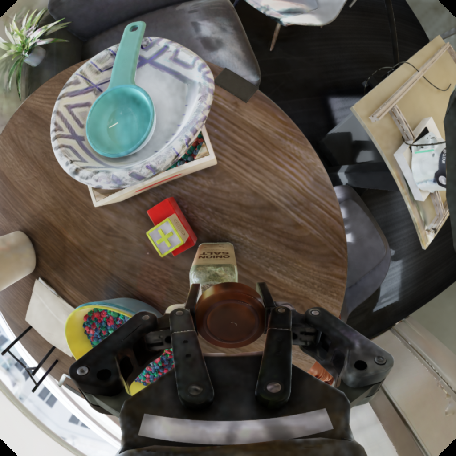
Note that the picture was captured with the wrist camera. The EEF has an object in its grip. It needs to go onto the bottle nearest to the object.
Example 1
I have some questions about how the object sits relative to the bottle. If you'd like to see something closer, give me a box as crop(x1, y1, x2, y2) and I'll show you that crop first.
crop(190, 220, 320, 350)
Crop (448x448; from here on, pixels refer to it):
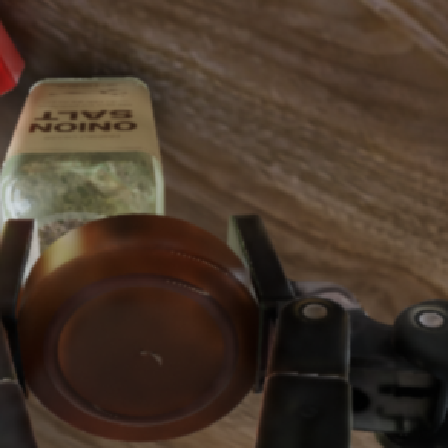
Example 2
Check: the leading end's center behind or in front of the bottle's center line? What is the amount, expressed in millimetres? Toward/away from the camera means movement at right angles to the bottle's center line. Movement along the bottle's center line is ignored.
In front, 12.3 mm
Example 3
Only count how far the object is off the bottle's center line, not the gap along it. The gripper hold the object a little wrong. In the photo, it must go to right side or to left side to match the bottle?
Left side
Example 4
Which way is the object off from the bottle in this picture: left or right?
right
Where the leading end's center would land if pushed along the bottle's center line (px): [134, 239]
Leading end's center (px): [139, 317]
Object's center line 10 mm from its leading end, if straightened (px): [141, 348]
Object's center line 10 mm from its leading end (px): [140, 348]
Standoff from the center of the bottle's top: 31.7 mm
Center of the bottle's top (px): [79, 283]
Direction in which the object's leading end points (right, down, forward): [-0.02, -0.20, 0.98]
